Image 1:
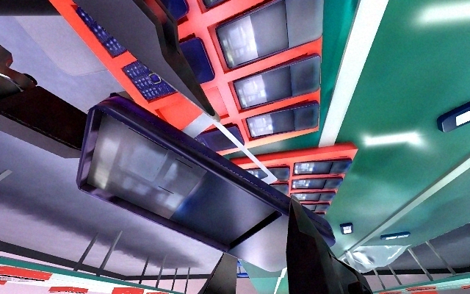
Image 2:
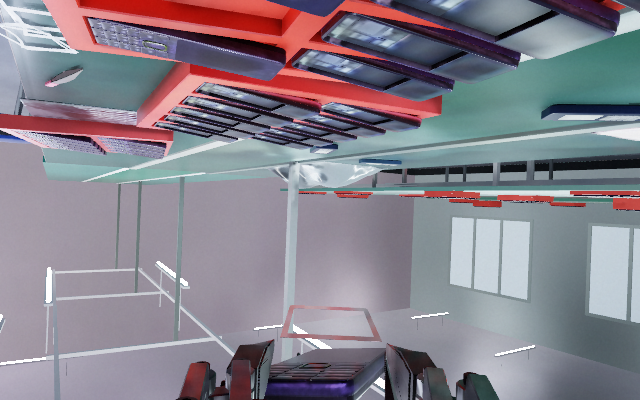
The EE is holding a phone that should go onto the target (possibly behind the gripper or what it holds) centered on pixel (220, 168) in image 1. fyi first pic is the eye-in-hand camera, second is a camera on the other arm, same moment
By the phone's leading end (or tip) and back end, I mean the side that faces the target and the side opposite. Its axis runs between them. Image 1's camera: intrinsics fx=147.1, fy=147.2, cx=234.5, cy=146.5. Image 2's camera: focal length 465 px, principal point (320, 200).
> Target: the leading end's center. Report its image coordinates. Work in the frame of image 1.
(217, 198)
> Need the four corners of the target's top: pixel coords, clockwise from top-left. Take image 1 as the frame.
(150, 155), (206, 109), (279, 179), (228, 201)
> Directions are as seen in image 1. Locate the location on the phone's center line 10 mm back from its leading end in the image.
(214, 213)
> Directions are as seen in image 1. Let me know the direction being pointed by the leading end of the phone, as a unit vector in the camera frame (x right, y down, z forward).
[0.06, -0.50, 0.87]
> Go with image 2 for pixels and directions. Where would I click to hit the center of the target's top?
(329, 320)
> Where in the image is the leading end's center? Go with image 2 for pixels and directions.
(327, 358)
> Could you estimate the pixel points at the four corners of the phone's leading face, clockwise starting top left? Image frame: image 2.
(232, 377), (315, 347), (390, 346), (349, 378)
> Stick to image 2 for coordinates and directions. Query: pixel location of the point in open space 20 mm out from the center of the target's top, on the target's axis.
(328, 356)
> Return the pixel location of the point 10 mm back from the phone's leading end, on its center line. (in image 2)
(328, 377)
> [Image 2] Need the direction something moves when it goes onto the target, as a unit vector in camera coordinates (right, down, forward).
[0.04, -1.00, 0.00]
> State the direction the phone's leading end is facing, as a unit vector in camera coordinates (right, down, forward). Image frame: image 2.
[-0.04, -0.98, 0.21]
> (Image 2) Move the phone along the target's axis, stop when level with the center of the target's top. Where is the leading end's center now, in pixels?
(329, 320)
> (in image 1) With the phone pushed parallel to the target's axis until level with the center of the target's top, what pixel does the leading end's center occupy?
(220, 169)
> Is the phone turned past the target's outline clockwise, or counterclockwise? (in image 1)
counterclockwise
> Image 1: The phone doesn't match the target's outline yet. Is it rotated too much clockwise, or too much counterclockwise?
It's rotated too much counterclockwise.
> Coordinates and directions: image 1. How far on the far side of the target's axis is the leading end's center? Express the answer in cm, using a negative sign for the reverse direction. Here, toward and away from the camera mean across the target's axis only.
0.0
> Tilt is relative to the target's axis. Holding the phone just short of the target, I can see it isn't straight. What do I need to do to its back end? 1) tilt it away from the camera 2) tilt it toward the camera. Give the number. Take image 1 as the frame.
1
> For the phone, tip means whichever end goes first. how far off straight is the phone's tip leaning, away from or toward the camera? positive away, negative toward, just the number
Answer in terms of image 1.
+12°
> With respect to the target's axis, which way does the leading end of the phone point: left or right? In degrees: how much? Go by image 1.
right, 5°
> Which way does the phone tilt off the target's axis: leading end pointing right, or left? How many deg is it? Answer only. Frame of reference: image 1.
right, 5°
